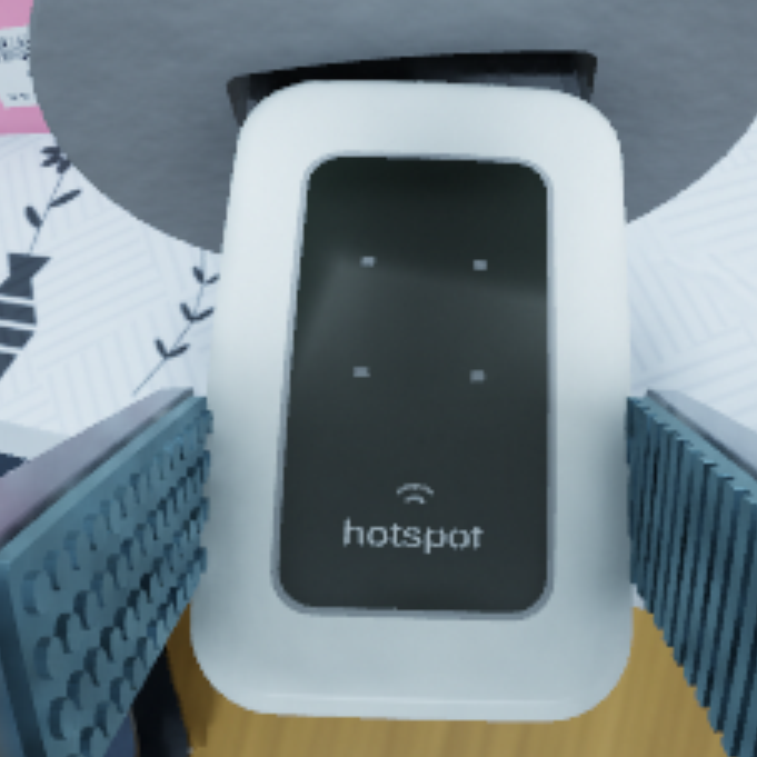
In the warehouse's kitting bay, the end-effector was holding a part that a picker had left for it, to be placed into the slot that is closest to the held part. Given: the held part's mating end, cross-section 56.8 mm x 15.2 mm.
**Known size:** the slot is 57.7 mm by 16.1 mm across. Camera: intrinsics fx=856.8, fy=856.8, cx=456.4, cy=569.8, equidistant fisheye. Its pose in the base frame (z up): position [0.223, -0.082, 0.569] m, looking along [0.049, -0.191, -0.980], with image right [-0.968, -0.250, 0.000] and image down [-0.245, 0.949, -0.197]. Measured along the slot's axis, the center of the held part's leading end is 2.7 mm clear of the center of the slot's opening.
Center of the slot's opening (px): [412, 91]
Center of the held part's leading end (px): [431, 102]
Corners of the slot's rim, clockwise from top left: [221, 77], [600, 50], [587, 116], [242, 141]
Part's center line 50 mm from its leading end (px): [418, 400]
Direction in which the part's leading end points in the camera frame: [0.03, -0.99, 0.10]
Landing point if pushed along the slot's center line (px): [430, 90]
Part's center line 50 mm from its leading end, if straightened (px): [456, 386]
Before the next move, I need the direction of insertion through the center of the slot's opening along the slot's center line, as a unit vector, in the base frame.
[0.32, -0.95, 0.00]
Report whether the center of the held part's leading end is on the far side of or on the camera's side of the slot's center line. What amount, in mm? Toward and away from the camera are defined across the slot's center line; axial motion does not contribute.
Far side, 0.2 mm
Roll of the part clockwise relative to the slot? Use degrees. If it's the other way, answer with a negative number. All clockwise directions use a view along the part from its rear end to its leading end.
3
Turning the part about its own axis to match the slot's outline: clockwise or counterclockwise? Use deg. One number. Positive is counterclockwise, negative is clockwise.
3
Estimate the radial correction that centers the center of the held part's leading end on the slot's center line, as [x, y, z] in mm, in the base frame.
[2.7, 0.9, 0.2]
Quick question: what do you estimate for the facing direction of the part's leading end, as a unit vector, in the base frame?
[0.22, -0.97, 0.10]
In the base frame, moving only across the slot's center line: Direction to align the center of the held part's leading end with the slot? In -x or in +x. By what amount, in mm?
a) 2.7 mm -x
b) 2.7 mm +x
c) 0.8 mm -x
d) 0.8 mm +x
b
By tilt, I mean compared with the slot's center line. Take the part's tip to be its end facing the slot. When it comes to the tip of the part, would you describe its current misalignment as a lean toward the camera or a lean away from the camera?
Toward
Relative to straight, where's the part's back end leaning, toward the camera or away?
It's leaning away from the camera.
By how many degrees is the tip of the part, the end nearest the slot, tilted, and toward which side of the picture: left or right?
6° to the right
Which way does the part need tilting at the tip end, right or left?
Left
